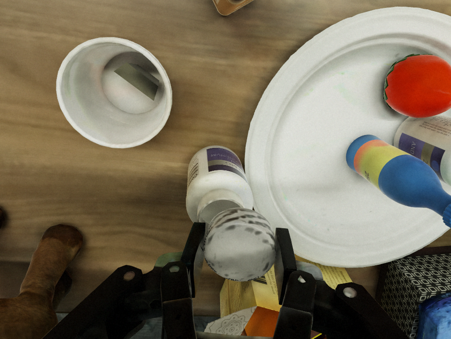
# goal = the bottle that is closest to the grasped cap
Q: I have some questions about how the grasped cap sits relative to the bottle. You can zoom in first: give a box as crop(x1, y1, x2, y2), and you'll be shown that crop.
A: crop(160, 150, 290, 280)
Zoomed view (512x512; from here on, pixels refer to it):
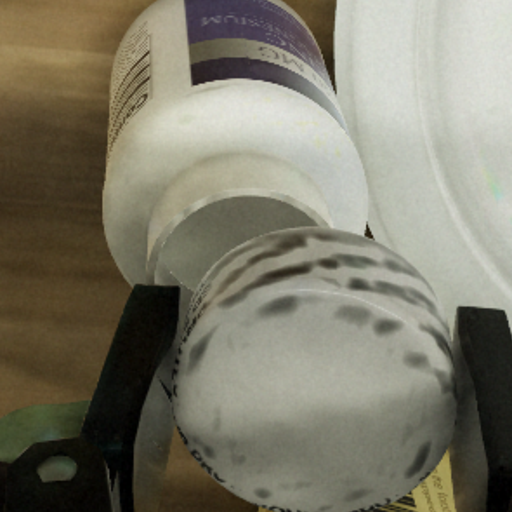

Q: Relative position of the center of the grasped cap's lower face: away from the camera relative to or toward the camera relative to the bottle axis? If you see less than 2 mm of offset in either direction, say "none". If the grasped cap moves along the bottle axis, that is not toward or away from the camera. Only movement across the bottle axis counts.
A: away

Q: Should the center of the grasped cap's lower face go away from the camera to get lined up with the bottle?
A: no

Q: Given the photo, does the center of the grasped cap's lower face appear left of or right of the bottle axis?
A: right

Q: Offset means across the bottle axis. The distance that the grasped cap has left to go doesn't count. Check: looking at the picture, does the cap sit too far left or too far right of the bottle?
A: Too far right

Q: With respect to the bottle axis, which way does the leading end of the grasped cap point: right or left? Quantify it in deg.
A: 10° right

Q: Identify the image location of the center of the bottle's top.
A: (246, 277)

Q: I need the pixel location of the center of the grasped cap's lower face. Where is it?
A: (316, 335)

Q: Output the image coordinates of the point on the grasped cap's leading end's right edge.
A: (448, 323)

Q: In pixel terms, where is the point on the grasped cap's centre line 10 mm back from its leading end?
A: (313, 377)

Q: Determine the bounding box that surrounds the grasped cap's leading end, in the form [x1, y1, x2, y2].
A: [187, 221, 448, 441]

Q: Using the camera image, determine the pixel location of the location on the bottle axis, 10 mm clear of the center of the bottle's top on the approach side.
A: (251, 313)

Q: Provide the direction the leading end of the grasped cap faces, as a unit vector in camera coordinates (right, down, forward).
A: [0.09, -0.38, 0.92]

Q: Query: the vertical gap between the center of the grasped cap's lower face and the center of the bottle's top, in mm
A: 12.5

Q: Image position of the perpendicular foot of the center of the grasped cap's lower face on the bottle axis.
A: (252, 322)

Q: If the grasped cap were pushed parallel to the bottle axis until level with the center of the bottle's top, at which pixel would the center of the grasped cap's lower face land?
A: (306, 290)
